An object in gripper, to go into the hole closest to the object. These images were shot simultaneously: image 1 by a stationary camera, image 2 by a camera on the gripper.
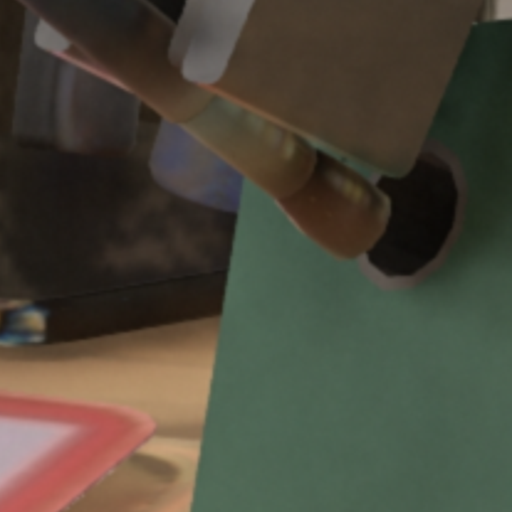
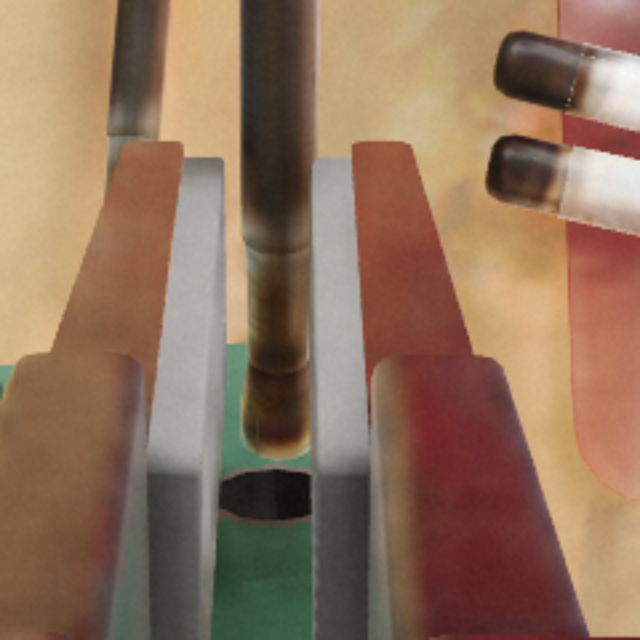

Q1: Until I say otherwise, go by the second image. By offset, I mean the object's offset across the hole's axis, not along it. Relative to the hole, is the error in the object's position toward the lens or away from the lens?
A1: Away from the lens
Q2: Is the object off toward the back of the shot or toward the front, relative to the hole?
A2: Toward the back
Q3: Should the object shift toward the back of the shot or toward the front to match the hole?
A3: Toward the front
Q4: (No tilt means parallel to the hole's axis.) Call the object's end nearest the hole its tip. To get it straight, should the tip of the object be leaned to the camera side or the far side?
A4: Lean it 14.3° to the camera side.
